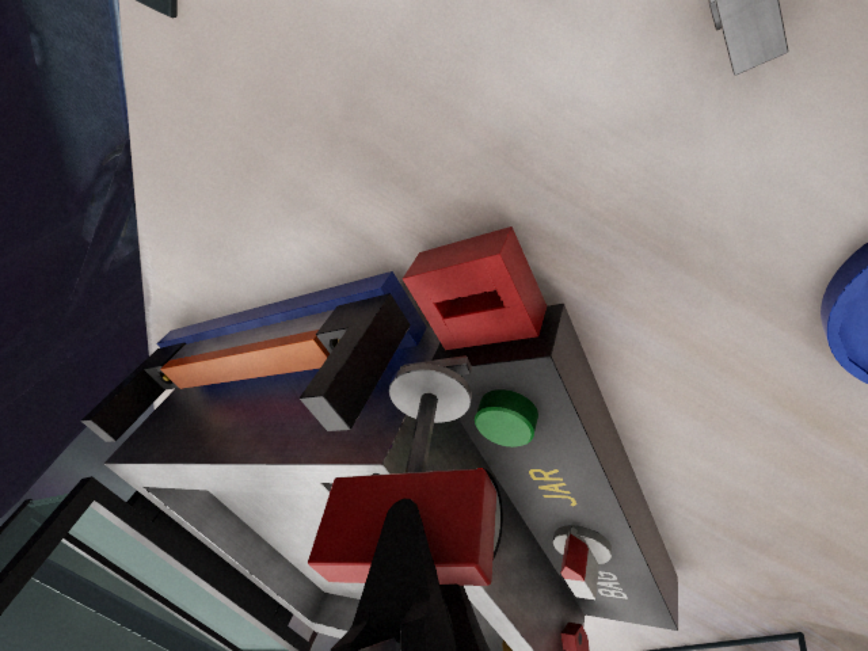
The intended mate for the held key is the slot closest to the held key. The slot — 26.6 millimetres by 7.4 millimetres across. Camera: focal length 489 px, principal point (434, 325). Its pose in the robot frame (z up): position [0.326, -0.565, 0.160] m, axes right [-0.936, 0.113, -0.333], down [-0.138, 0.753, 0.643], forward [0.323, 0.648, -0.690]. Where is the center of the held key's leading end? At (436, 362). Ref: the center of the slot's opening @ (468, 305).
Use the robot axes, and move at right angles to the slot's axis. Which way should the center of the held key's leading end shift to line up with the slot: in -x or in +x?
-x

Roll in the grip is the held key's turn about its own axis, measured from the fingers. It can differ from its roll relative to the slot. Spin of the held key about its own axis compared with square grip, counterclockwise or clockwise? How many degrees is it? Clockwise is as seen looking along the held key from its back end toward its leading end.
clockwise, 9°

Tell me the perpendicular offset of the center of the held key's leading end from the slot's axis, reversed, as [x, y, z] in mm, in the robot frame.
[-1.5, 0.6, 0.0]

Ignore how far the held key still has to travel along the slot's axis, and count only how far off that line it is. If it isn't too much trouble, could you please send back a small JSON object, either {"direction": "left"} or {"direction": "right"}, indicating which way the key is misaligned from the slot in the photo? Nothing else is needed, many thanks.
{"direction": "left"}

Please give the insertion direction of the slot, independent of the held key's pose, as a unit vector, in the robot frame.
[0.00, 0.00, -1.00]

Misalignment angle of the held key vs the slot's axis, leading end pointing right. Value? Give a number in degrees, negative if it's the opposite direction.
-11

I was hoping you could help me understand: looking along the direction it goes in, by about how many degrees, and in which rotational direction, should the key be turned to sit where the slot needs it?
8° counterclockwise

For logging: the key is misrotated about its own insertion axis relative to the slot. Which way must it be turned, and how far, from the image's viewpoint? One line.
counterclockwise 8 degrees

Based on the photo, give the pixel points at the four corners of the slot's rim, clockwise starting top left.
(434, 303), (496, 290), (504, 307), (443, 318)

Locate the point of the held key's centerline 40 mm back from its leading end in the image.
(415, 469)

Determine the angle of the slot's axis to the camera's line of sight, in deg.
42°

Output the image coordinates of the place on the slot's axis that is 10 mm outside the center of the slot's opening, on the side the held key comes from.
(460, 322)

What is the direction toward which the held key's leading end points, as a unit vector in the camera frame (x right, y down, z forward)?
[0.15, -0.68, 0.72]

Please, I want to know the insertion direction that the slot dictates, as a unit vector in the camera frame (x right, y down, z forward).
[0.33, -0.64, 0.69]

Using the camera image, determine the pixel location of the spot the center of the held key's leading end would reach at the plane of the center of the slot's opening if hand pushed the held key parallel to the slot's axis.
(464, 303)
